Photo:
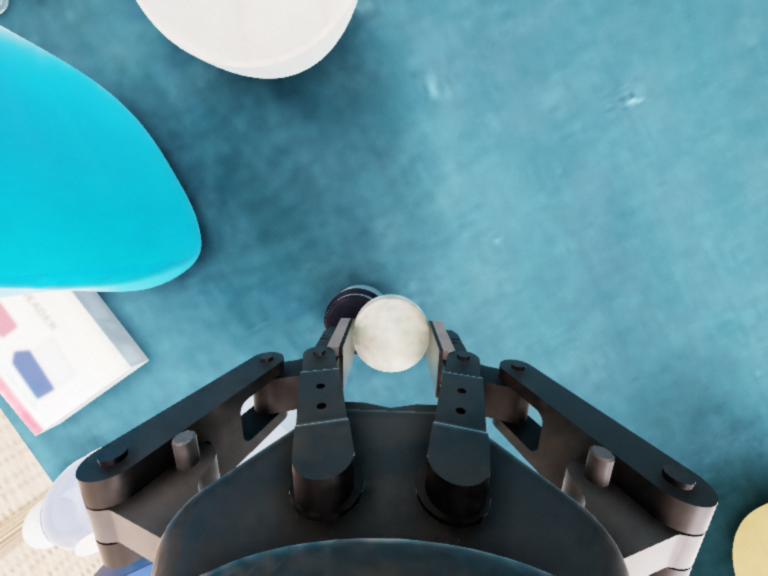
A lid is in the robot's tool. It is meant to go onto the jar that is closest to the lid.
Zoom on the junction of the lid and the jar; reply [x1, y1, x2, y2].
[290, 190, 540, 440]
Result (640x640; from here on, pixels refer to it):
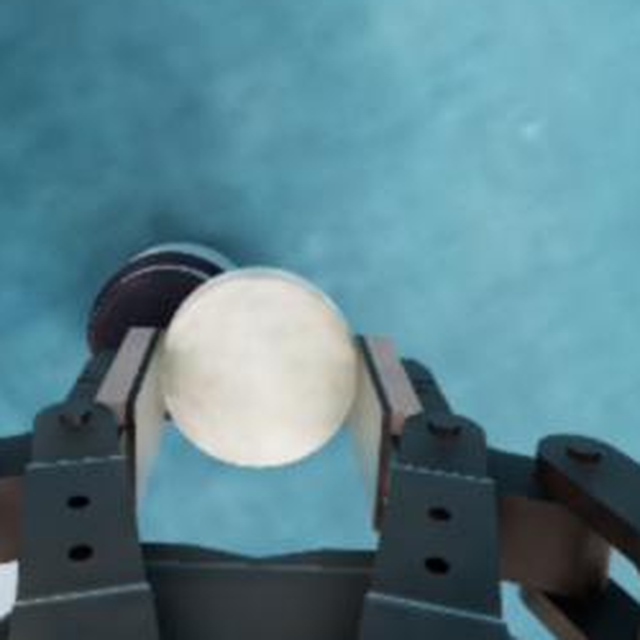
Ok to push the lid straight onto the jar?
Not yet. Swing the lid's rear end 4° toward the top of the picture, pivoting on its leading end. Shift the lid 20.5 mm to the left and 0.9 mm toward the top of the picture. Then push it straight on.
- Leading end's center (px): (258, 358)
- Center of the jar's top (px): (165, 347)
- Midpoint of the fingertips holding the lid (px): (257, 385)
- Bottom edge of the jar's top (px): (166, 423)
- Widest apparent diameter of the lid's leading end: 188 px
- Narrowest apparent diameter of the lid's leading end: 178 px
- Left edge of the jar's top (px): (88, 346)
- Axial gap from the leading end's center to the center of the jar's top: 5.4 mm
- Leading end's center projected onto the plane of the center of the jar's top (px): (258, 352)
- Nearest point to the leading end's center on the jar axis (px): (162, 353)
